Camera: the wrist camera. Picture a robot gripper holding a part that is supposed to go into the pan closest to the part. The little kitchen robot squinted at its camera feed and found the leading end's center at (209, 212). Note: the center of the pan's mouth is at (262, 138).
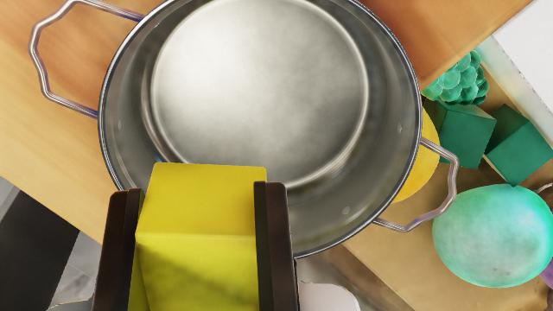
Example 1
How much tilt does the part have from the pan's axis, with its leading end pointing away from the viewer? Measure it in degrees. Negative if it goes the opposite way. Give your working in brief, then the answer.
Leading end at (209, 212)
20 mm back along its center line: (204, 262)
If it were straight, that would be at (204, 261)
The difference has a component of 1.2 px away from the viewer
At about 3.29 px/mm, that's 1.2 / 3.29 = 0.4 mm
Its back end leans asin(0.4 / 20) = 1° that way, so its leading end points toward the viewer
So: -1
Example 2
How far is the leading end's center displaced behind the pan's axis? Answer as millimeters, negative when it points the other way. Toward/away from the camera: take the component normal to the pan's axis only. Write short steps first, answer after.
Leading end at (209, 212), pan at (262, 138)
Gap along the axis ≈ 29.3 mm
Pushed straight in, it lands at (215, 157)
Its miss has a component of 20.3 px away from the viewer
Scale that way ≈ 2.83 px/mm
Offset = 20.3 / 2.83 = 7.2 mm
So: 7.2
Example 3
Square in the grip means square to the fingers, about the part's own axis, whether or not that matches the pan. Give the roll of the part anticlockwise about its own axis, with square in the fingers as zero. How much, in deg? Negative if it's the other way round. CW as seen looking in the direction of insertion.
-7
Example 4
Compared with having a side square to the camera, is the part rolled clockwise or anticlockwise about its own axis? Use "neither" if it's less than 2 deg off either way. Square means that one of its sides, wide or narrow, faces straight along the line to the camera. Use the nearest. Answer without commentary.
anticlockwise
